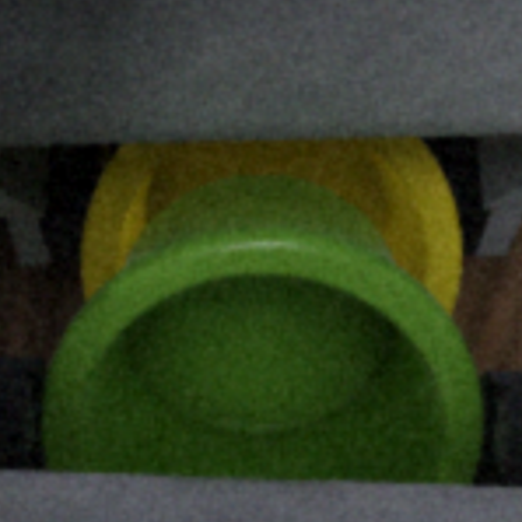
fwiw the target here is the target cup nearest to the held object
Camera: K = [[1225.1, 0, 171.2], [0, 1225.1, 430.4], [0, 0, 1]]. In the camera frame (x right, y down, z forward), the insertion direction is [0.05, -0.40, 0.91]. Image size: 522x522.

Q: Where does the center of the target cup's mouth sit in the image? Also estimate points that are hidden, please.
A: (270, 272)
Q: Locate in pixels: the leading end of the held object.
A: (258, 309)
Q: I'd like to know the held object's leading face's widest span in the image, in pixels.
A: 283
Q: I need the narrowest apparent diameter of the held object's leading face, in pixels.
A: 257
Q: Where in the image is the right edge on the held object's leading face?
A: (401, 299)
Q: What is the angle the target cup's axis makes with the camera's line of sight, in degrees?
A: 16.6
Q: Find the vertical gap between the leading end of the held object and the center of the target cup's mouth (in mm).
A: 6
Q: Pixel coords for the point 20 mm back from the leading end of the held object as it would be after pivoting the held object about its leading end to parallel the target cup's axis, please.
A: (261, 359)
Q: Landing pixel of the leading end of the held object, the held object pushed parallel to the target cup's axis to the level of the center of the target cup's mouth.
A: (257, 295)
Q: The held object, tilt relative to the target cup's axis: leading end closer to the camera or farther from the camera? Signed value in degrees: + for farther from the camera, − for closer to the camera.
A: -6.1
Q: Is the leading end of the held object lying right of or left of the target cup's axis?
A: left
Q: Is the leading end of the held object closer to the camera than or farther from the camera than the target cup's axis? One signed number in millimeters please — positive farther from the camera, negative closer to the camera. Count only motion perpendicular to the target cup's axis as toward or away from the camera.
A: 3
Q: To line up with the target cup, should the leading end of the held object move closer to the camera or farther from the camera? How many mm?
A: 3 mm closer
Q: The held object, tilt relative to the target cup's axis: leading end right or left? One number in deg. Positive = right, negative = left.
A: 1.2
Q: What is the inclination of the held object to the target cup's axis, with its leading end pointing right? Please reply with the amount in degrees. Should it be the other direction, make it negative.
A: 1.2
